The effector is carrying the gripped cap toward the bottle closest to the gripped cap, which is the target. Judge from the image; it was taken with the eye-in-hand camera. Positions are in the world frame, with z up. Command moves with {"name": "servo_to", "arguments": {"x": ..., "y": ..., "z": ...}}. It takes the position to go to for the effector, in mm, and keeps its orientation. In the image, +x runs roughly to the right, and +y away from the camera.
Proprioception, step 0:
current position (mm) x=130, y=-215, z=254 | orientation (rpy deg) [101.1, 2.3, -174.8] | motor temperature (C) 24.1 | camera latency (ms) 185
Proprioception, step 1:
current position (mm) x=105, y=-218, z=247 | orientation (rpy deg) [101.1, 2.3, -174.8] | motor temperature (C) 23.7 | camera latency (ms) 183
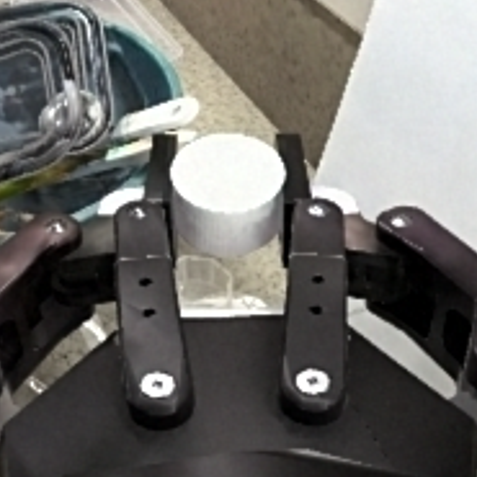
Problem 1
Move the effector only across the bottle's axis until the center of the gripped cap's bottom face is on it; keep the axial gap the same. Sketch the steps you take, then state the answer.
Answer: Now at x=105, y=-218, z=247
Move by x=-9, y=2, z=0
x: 105 - 9 = 96
y: -218 + 2 = -216
z: 247 + 0 = 247
=> {"name": "servo_to", "arguments": {"x": 96, "y": -216, "z": 247}}
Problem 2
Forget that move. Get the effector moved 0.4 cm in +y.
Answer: {"name": "servo_to", "arguments": {"x": 105, "y": -214, "z": 247}}
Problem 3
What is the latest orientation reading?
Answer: [101.1, 2.3, -174.8]
